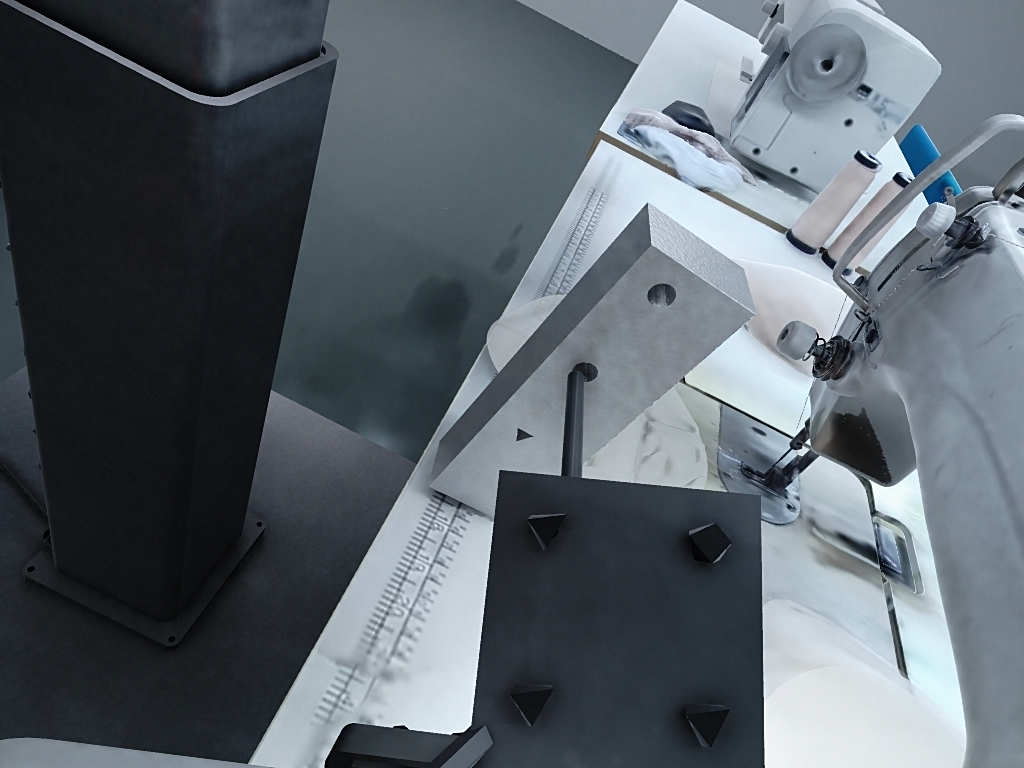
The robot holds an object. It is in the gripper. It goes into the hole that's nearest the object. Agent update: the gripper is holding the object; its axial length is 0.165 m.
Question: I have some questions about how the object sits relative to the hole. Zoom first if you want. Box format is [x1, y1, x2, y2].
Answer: [530, 330, 630, 430]
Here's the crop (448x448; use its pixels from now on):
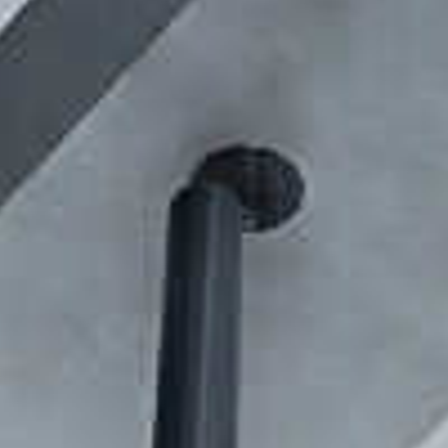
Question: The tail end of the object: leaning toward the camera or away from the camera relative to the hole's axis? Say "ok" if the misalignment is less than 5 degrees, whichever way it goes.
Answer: toward
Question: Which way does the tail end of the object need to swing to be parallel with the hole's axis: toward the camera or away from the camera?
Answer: away
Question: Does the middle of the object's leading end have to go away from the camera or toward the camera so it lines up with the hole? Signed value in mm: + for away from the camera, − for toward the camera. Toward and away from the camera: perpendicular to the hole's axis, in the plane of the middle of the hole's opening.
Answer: -0.4
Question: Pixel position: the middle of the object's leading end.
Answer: [205, 214]
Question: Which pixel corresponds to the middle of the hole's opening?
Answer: [246, 190]
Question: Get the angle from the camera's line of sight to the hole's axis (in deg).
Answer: 40.2
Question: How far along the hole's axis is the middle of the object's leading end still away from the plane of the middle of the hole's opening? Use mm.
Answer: 3.4 mm
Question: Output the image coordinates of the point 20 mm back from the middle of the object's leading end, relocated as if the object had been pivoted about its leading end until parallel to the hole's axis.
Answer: [196, 363]
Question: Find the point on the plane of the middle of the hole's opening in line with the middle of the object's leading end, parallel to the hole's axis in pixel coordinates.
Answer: [206, 191]
